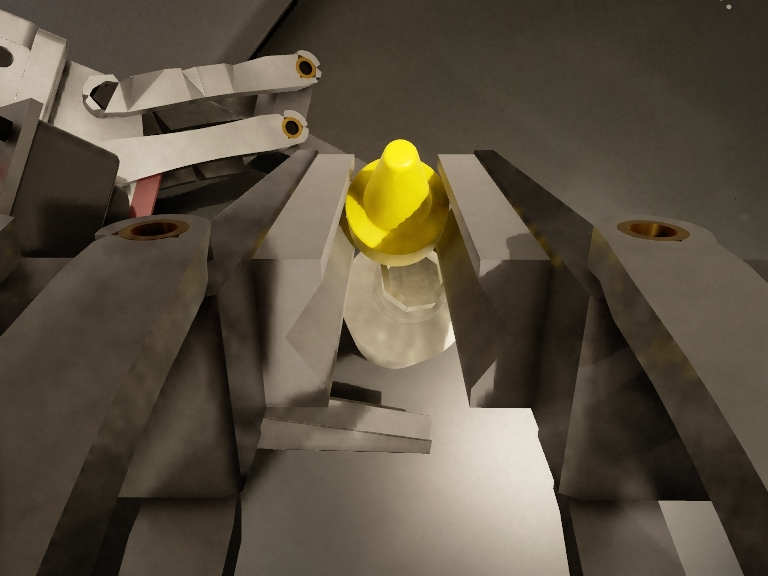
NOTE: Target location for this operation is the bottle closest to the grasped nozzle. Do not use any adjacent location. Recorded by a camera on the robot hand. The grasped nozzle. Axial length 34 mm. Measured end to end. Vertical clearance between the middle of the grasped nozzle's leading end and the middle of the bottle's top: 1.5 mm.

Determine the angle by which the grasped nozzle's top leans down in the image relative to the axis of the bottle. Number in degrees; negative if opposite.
-2

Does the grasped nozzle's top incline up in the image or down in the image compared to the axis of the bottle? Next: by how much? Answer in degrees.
Up, 2°

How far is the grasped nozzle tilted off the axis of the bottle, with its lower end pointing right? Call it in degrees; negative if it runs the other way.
1

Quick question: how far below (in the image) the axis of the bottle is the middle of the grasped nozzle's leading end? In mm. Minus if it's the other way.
-10.4
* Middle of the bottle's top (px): (416, 271)
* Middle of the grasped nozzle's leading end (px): (396, 221)
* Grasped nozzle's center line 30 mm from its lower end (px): (399, 164)
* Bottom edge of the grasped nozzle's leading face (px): (396, 267)
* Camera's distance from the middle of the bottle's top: 11.9 cm
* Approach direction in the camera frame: [-0.02, 0.15, 0.99]
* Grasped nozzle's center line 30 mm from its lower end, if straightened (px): (404, 170)
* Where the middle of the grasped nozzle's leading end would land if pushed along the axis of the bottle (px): (395, 223)
